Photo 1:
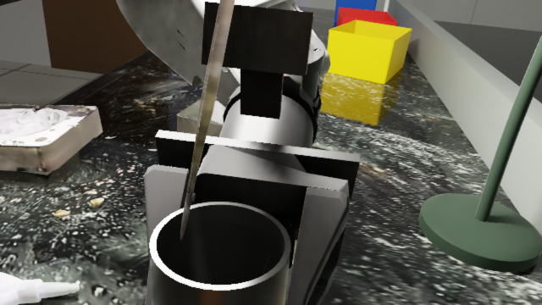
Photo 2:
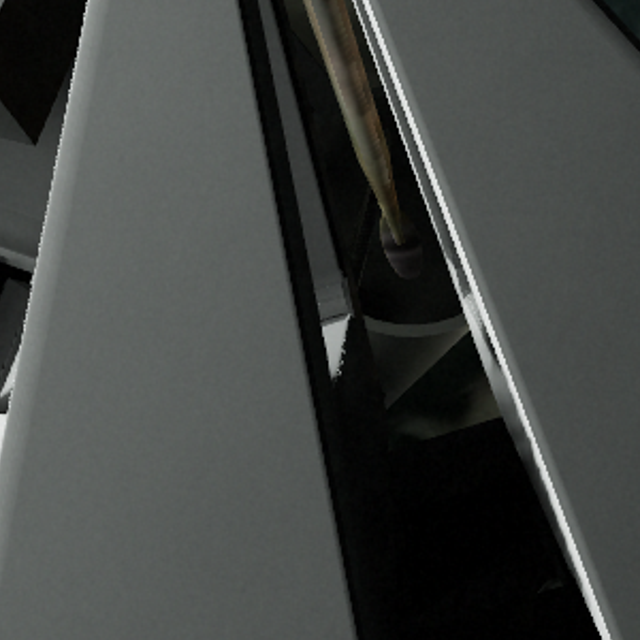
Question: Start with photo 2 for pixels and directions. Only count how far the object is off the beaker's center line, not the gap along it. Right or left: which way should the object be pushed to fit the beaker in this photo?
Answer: It should be pushed to the left.
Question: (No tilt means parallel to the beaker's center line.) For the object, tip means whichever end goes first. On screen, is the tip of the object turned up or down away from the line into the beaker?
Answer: down
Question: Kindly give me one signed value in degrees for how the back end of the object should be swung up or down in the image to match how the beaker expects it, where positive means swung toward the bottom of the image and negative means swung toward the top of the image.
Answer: +10°
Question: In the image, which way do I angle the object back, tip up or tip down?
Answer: Tip up
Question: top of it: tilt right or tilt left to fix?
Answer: right
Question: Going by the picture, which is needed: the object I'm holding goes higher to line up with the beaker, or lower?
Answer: higher
